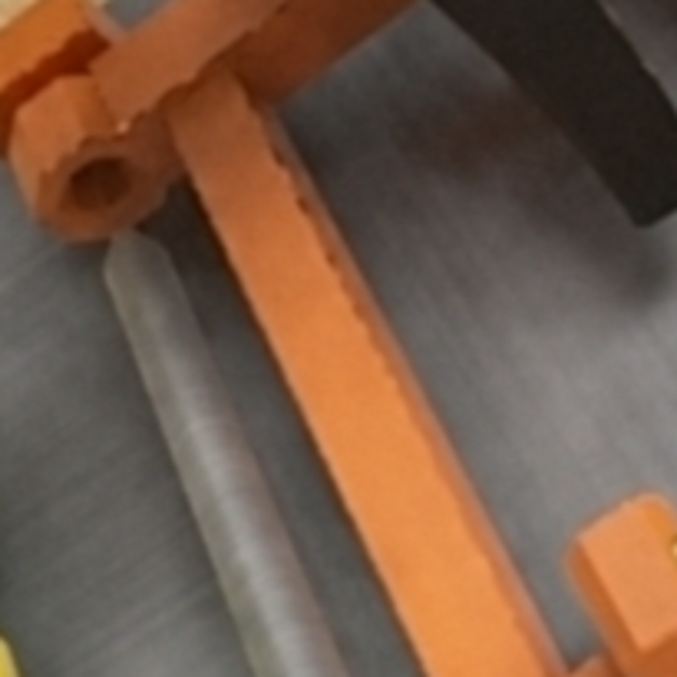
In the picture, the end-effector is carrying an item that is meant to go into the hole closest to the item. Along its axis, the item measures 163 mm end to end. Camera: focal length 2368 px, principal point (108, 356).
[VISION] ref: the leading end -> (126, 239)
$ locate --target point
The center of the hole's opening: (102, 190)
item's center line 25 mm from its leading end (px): (184, 385)
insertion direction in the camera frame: [-0.29, -0.70, 0.65]
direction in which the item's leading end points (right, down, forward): [-0.19, -0.54, 0.82]
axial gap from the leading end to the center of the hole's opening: 4.8 mm
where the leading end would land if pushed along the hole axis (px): (111, 205)
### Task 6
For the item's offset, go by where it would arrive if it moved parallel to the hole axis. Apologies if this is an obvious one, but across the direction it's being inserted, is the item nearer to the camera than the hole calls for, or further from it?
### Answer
further
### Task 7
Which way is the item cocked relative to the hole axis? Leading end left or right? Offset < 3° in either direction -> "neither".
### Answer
neither
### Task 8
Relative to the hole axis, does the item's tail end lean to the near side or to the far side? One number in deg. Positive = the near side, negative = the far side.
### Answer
15.0
